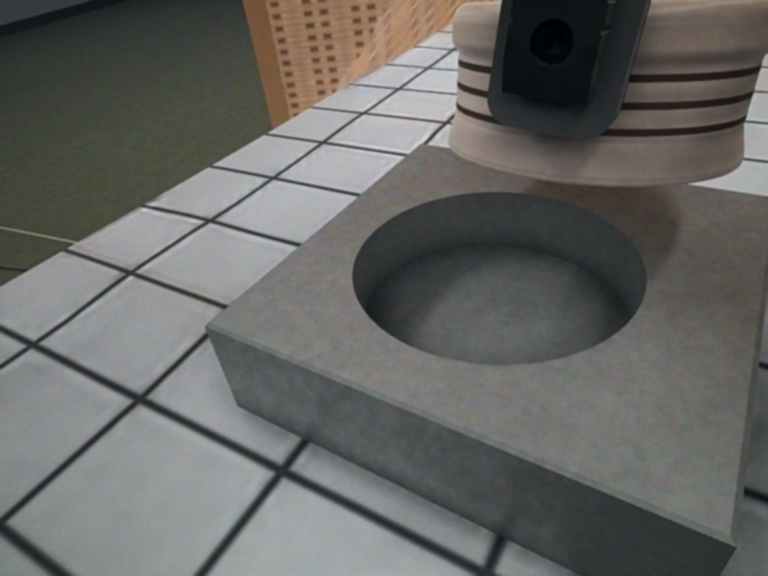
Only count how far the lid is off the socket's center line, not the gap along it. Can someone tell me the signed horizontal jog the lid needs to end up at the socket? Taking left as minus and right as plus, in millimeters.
-18.7 mm
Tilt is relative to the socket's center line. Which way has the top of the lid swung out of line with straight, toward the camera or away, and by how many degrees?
Away from the camera, 11°
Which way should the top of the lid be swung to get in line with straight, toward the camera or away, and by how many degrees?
Toward the camera, 11°
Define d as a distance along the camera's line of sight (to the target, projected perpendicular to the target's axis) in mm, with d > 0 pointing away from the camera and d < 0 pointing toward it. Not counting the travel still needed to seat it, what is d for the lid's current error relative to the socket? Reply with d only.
24.3
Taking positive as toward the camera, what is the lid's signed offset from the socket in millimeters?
-24.3 mm
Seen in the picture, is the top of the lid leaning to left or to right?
right
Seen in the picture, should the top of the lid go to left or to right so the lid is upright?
left
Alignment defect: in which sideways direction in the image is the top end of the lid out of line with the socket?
Right
